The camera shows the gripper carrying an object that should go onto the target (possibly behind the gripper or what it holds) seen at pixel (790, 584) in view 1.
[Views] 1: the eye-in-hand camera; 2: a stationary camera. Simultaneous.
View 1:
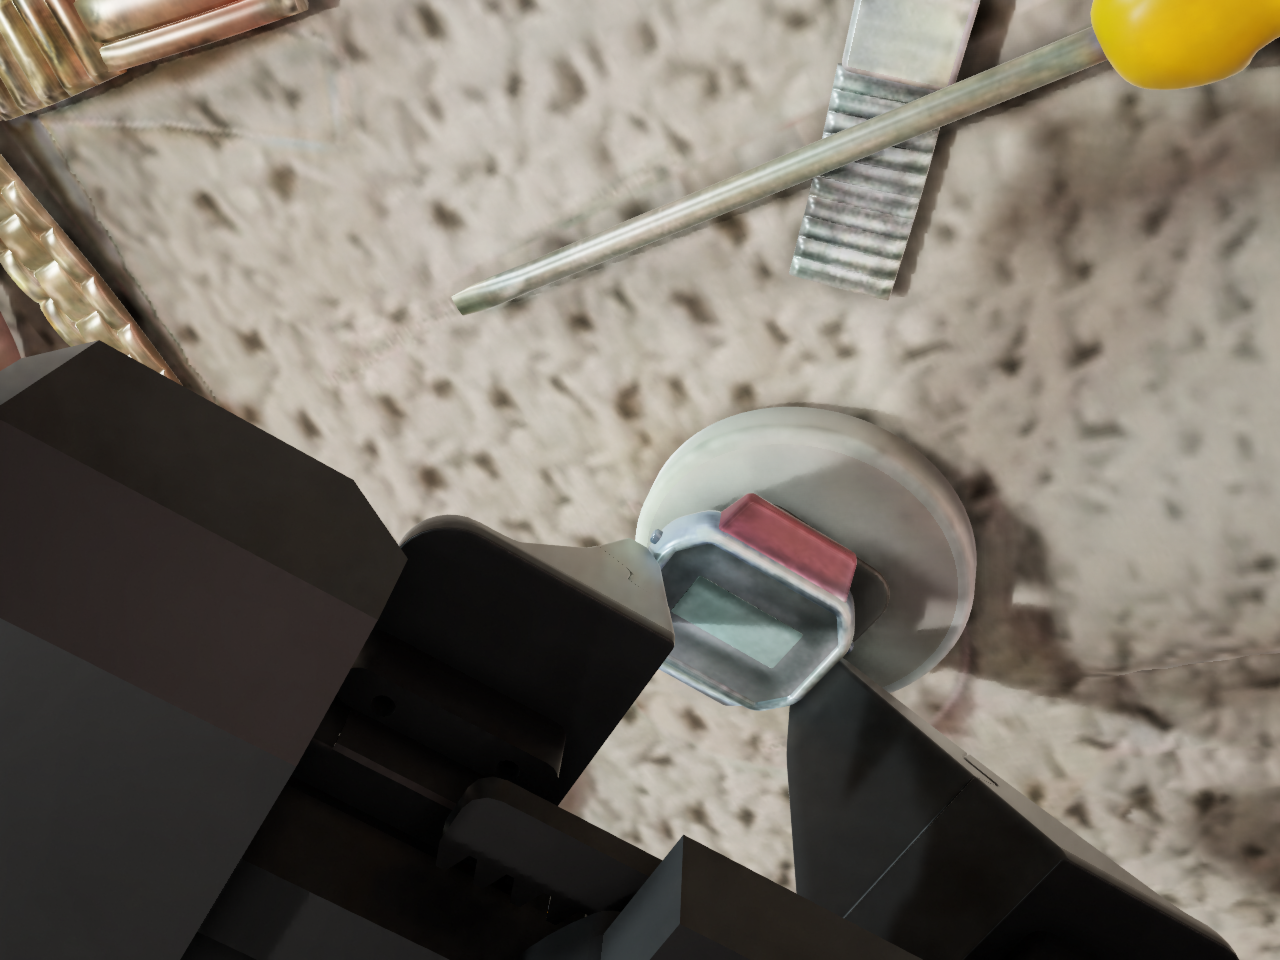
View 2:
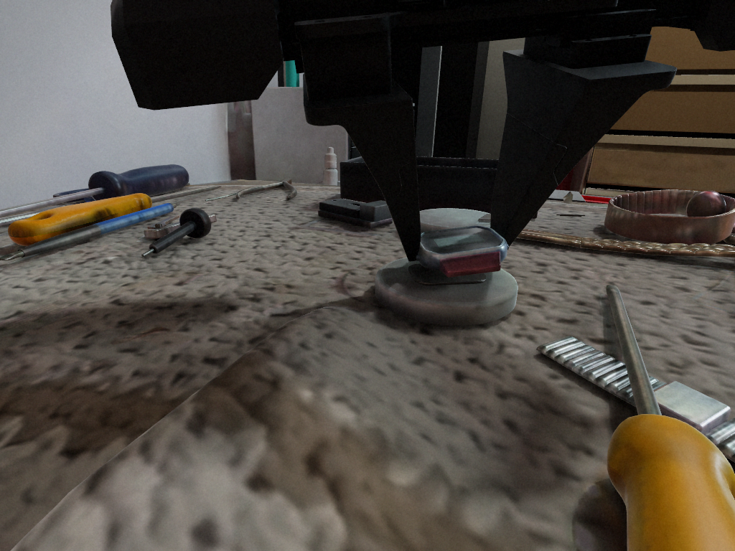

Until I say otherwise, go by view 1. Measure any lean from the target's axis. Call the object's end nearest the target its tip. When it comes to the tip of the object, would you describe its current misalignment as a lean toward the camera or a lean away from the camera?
Away
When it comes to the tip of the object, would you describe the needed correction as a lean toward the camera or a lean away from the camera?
Toward
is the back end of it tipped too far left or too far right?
right
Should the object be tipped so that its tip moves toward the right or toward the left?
Its tip should move toward the right.
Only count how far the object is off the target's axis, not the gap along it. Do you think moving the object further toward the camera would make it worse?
No
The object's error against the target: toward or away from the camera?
Away
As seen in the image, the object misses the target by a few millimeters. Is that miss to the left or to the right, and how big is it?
To the left, 7 mm
